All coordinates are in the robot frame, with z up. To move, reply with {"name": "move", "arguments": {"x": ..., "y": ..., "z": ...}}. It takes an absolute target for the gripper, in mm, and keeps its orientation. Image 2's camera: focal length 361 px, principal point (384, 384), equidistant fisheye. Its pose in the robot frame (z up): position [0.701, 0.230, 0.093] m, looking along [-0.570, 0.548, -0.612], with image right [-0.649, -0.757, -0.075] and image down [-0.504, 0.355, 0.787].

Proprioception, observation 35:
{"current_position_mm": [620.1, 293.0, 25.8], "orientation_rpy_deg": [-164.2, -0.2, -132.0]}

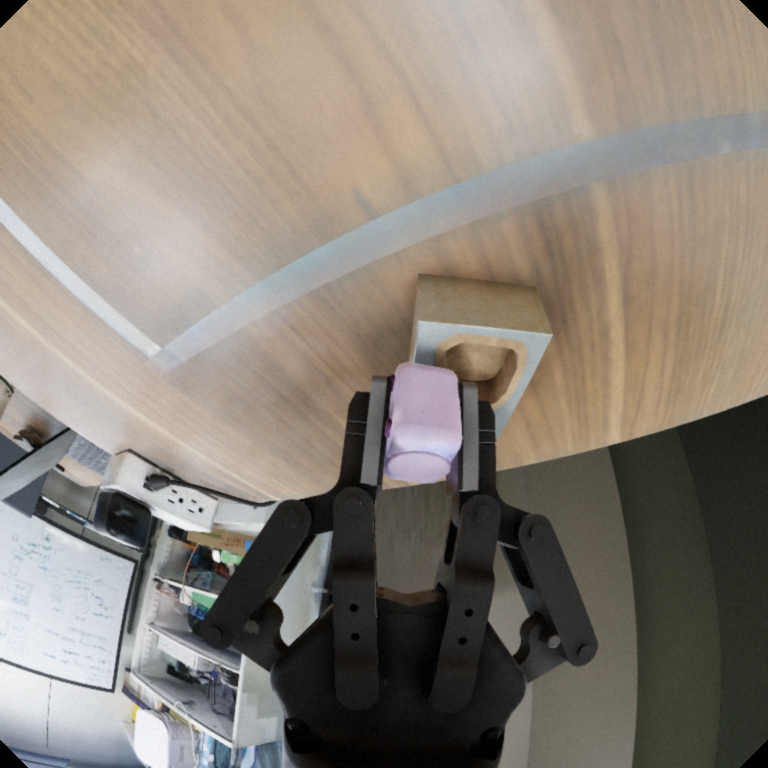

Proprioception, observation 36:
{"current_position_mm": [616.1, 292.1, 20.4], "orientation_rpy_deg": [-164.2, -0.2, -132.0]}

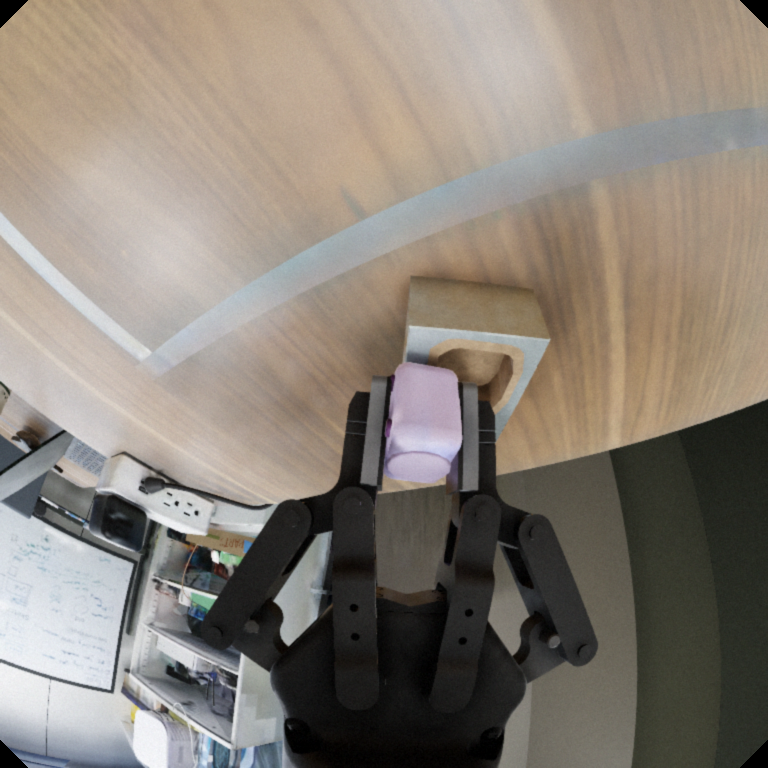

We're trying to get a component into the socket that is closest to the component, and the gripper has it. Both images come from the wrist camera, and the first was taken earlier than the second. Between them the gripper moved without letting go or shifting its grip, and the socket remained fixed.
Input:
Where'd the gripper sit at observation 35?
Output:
[620.1, 293.0, 25.8]
